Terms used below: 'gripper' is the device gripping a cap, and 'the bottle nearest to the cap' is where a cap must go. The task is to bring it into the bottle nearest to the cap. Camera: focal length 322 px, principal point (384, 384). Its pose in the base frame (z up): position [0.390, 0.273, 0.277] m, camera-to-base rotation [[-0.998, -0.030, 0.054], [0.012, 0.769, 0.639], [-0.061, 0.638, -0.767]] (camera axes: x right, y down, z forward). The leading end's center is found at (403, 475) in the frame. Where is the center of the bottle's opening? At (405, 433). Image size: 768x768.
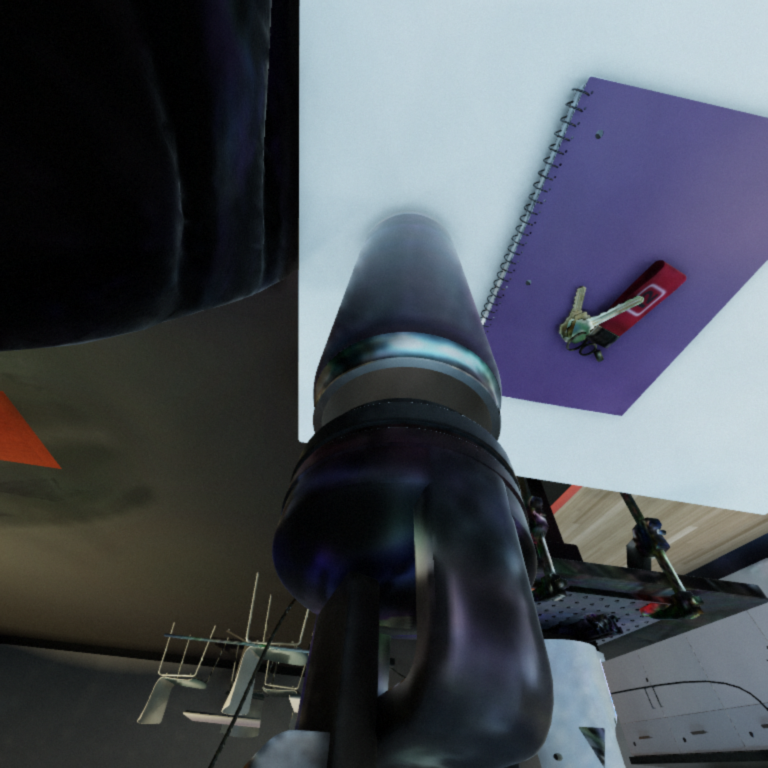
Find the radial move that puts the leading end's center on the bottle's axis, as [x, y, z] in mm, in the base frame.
[-0.4, -3.0, 0.0]

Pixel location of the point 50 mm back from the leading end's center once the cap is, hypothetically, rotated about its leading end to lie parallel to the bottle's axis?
(400, 639)

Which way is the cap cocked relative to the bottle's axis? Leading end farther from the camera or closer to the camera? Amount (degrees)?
farther, 10°

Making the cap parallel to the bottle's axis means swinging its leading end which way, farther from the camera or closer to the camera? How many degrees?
closer, 10°

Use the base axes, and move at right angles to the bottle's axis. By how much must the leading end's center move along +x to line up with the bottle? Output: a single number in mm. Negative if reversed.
-0.4

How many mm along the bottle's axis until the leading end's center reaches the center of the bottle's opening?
18.2 mm

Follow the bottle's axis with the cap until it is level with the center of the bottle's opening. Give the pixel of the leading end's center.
(403, 438)

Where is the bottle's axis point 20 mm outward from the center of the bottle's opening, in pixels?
(404, 474)

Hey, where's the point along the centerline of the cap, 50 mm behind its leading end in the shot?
(399, 625)

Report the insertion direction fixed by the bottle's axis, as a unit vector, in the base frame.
[0.00, 0.00, -1.00]

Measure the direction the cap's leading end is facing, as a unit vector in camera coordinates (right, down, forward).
[0.07, -0.49, 0.87]

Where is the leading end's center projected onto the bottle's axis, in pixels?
(404, 470)

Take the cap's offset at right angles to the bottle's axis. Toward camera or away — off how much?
3.0 mm away from the camera.
